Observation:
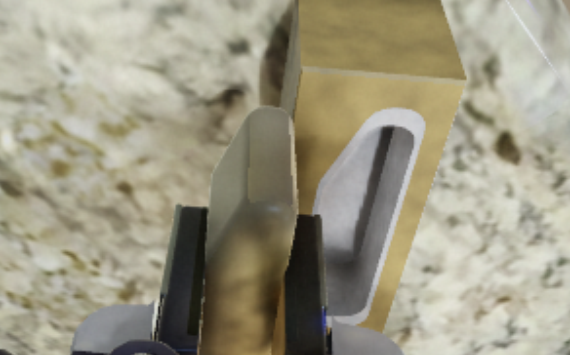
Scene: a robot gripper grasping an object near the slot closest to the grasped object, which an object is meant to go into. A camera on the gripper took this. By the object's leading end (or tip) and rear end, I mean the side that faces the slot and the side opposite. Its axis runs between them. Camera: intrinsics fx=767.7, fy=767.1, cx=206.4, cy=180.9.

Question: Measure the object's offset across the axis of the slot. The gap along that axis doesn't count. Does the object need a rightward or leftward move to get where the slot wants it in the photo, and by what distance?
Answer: Rightward, 22 mm
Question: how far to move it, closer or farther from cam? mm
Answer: farther, 9 mm
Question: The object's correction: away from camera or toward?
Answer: Away from the camera.
